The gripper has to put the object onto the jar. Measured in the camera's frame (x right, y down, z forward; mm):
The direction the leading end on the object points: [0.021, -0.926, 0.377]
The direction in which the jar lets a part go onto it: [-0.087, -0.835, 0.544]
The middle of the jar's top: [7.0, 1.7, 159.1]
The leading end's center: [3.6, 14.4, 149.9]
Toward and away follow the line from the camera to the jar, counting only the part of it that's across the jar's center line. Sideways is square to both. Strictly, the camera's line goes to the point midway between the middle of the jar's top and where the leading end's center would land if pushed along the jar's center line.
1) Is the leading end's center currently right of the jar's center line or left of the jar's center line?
left
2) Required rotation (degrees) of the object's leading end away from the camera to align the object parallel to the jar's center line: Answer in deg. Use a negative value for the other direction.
10
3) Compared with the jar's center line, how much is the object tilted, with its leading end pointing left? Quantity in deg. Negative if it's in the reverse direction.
-7
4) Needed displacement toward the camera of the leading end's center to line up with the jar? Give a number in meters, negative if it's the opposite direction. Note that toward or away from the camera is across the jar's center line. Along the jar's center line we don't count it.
-0.001
